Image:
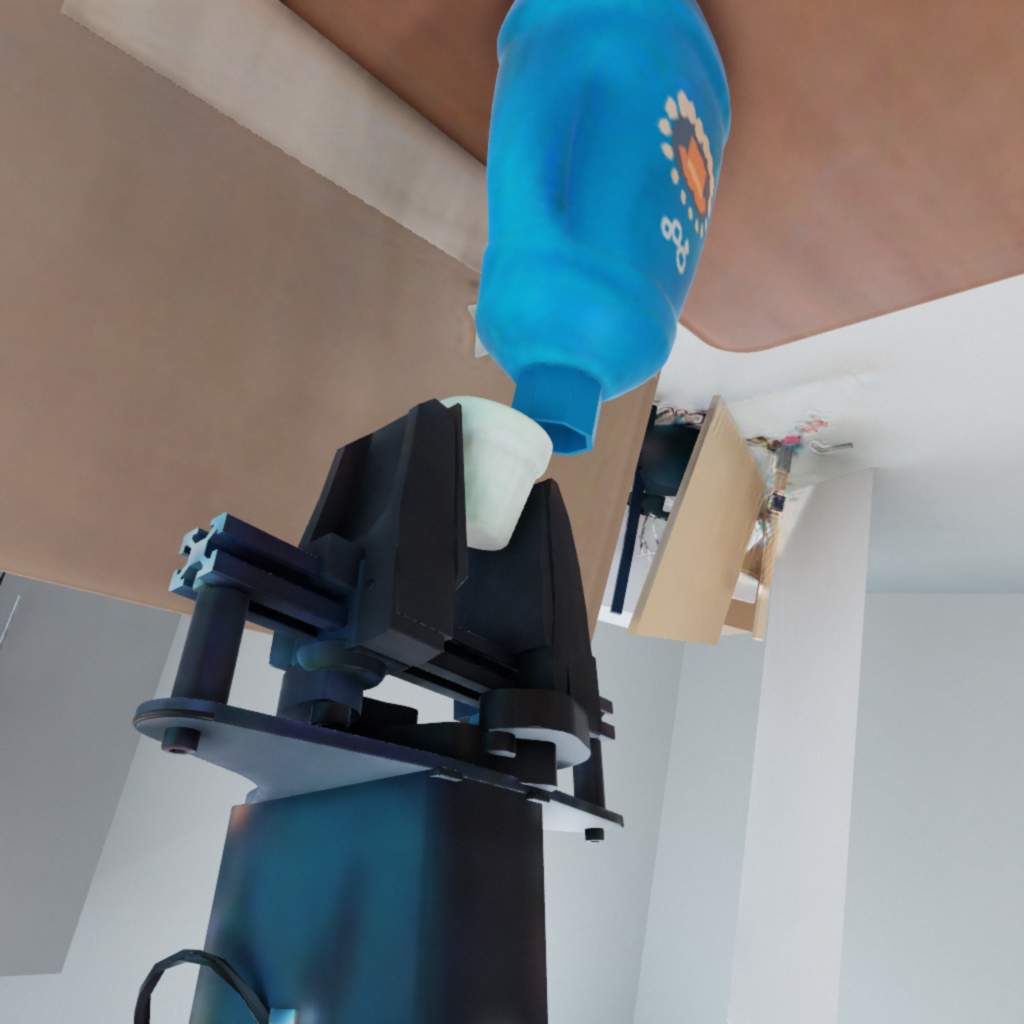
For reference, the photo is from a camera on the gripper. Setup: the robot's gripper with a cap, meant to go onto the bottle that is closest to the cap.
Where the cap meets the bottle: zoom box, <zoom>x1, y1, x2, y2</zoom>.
<zoom>300, 250, 690, 640</zoom>
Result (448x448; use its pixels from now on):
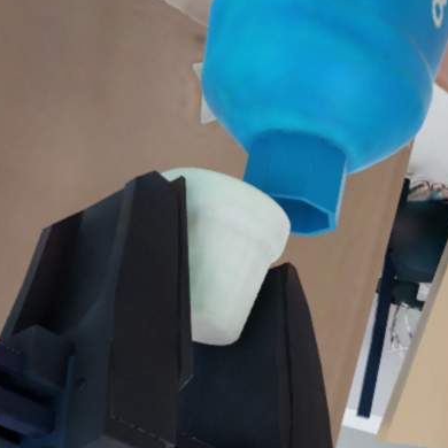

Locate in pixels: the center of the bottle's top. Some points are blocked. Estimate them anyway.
[288, 215]

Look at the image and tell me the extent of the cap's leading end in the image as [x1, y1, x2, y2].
[156, 165, 291, 238]

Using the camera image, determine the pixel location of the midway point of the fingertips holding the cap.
[189, 260]

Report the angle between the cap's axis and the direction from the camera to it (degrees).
67

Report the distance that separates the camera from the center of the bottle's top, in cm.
15.9 cm

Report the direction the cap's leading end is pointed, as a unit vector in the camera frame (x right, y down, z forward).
[0.31, -0.90, 0.30]

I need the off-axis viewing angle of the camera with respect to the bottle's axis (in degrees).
68

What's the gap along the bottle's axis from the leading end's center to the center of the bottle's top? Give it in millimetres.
5.7 mm

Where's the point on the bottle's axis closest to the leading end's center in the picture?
[282, 242]

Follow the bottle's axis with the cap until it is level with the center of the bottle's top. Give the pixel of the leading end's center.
[230, 175]

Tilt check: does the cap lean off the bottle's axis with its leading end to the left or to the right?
Right

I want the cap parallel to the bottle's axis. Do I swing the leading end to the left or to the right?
Left

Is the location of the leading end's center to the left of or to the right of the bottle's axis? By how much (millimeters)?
12.4 mm left

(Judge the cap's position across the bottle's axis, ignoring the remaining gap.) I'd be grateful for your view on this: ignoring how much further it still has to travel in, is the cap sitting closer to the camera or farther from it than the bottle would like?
closer

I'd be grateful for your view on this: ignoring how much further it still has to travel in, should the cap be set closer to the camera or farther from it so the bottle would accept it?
farther

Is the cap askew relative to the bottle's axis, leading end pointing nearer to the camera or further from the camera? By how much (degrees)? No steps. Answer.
2 degrees further

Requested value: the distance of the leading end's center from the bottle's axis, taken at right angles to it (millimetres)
17.7
